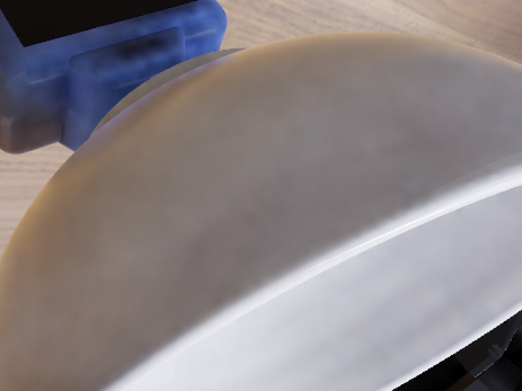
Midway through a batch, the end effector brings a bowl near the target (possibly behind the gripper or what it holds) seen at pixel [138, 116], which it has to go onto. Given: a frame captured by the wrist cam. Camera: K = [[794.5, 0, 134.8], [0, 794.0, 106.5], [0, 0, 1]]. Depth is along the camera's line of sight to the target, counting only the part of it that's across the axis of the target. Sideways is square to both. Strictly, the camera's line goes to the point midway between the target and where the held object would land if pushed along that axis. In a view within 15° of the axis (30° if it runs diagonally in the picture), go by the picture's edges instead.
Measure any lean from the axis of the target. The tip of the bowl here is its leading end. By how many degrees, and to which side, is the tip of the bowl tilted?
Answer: 5° to the right
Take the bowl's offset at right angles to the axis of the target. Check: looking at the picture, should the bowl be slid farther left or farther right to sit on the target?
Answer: Farther left
